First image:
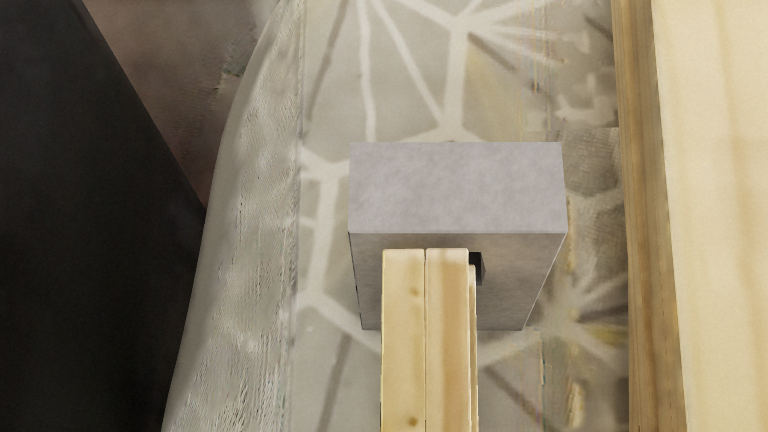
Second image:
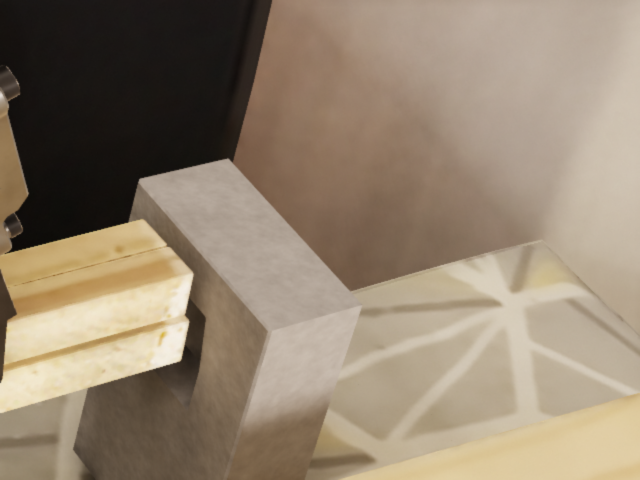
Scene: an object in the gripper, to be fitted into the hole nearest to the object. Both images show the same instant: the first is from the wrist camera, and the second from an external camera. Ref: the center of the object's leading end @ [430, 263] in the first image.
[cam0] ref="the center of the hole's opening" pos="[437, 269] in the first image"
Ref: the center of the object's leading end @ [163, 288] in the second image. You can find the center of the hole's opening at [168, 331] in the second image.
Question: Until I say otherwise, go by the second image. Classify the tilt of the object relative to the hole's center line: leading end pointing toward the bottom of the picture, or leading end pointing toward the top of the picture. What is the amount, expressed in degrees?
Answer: 0 degrees

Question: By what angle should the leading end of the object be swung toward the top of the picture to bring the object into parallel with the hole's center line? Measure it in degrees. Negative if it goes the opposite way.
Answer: 0

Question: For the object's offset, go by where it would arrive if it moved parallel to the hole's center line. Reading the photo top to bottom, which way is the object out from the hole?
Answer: Toward the top

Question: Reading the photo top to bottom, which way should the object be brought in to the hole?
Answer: Toward the bottom

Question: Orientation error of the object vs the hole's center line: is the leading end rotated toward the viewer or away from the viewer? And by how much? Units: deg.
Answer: toward, 1 degree

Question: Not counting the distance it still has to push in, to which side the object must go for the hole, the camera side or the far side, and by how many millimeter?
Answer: To the far side, 7.6 mm.

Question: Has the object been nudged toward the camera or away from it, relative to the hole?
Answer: Toward it

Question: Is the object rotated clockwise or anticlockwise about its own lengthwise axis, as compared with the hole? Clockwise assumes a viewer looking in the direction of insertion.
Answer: anticlockwise

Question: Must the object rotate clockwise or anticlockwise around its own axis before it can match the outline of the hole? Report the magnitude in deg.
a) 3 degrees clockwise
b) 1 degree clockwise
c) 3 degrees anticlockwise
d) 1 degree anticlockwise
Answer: a
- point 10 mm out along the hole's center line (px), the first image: [438, 301]
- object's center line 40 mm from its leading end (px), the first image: [431, 403]
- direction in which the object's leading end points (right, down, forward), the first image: [0.01, -0.92, 0.39]
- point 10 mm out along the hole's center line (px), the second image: [135, 340]
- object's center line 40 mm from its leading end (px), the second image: [22, 327]
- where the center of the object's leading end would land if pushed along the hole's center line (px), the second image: [172, 286]
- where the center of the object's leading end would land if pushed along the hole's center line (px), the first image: [430, 254]
